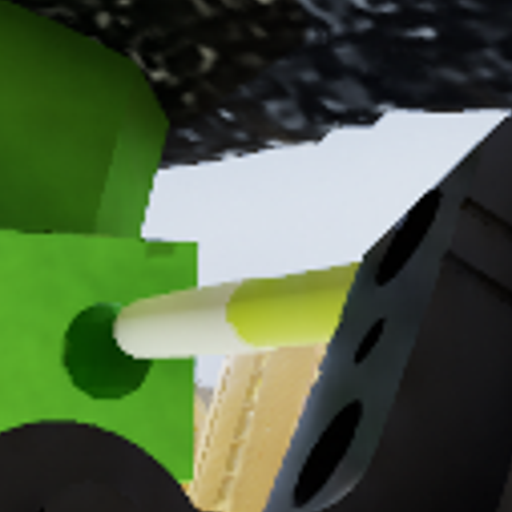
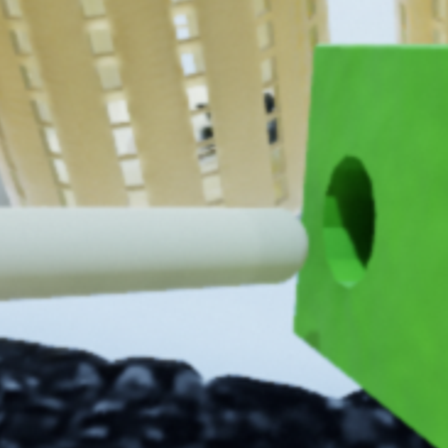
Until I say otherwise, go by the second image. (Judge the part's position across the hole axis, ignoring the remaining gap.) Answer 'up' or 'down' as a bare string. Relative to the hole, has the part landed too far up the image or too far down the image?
down
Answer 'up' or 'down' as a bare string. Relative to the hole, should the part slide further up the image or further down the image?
up
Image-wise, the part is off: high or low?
Low
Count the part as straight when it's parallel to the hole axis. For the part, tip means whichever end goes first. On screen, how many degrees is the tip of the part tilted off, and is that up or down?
2°, up
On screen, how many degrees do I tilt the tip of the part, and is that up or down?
2°, down
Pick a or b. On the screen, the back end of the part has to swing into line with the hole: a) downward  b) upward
b
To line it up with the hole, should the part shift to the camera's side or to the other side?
the camera's side
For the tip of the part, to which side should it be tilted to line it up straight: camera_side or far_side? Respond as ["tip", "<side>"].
["tip", "camera_side"]
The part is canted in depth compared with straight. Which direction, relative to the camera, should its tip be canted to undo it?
Toward the camera
